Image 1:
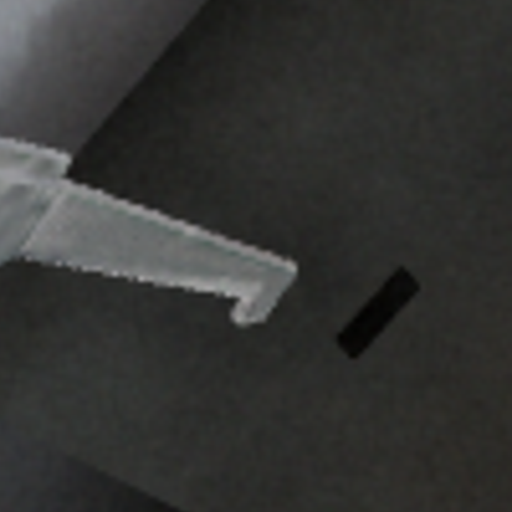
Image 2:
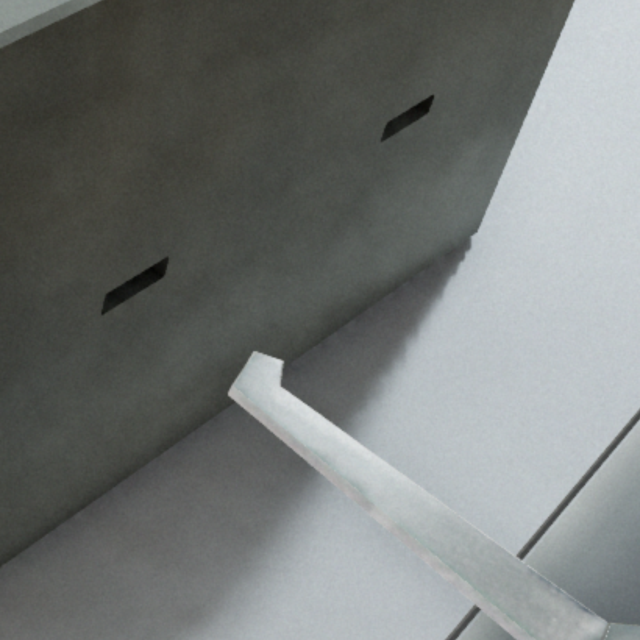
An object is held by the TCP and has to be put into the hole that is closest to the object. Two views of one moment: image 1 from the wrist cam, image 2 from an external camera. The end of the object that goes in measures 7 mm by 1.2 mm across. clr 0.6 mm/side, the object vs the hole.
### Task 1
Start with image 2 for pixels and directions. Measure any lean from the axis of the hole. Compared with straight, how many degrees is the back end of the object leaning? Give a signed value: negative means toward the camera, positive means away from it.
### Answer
+3°
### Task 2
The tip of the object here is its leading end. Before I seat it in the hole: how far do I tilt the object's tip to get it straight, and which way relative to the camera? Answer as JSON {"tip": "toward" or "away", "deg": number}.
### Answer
{"tip": "away", "deg": 3}
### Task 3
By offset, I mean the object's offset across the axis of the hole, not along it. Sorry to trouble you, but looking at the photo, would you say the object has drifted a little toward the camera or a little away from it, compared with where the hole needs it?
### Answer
away
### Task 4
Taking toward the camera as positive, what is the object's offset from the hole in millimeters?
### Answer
-3 mm
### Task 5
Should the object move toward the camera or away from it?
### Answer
toward
